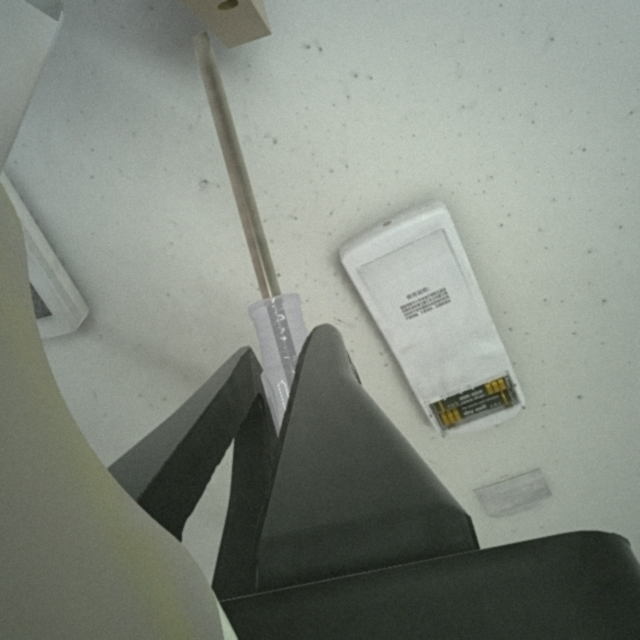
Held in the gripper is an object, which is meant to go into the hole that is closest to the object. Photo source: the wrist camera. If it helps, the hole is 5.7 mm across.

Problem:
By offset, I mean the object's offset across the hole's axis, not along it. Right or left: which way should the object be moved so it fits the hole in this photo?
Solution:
right

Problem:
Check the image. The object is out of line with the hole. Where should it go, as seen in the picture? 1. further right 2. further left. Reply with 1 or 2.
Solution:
1

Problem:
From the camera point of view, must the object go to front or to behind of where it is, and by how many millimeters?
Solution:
To behind, 3.0 mm

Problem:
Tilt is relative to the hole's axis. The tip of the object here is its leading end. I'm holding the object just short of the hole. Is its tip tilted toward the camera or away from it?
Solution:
Away from the camera.

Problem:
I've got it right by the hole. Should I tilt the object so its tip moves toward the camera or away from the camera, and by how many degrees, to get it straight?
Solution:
Tip toward the camera, 18°
